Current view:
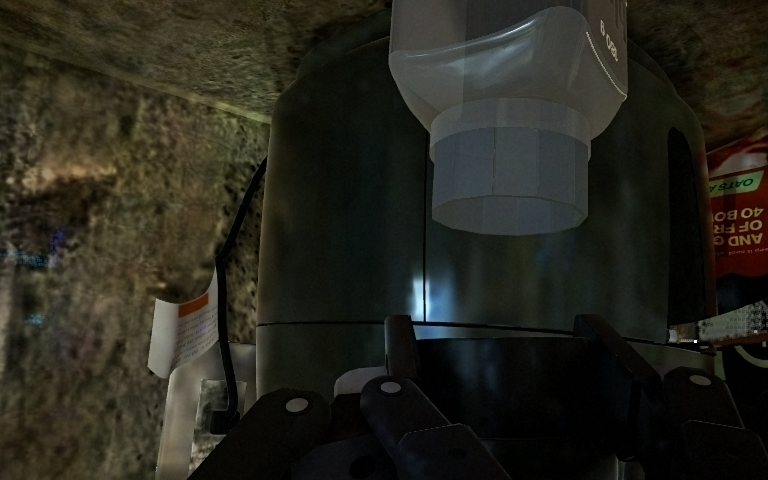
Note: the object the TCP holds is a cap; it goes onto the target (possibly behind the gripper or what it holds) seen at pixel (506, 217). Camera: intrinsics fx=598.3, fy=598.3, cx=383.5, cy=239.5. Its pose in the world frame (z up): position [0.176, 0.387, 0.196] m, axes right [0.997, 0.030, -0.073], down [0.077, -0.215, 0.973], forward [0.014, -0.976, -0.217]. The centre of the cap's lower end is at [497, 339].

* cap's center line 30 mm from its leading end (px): [504, 459]
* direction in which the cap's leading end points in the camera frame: [-0.02, -0.98, 0.21]
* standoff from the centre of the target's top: 32 mm
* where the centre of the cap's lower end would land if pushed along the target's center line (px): [501, 221]
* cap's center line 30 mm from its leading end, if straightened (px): [494, 459]
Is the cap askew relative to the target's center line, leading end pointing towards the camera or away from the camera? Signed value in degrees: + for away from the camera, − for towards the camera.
-1
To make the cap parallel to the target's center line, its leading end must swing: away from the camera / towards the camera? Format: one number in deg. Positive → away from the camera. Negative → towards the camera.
1
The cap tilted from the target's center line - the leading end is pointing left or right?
left
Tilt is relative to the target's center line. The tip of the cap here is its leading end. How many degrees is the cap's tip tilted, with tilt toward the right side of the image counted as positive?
-5°
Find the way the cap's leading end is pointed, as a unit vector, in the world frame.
[-0.09, 0.01, -1.00]
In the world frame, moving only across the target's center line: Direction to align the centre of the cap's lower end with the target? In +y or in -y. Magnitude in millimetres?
+y, 4 mm
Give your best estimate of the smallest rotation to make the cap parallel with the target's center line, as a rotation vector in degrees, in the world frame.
[0, -5, 0]
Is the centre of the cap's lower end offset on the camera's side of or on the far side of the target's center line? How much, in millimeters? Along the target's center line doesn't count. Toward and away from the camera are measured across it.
far side, 4 mm
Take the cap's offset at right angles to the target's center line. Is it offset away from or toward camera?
Away
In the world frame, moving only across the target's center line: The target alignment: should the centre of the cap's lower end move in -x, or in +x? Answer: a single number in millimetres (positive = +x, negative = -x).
0
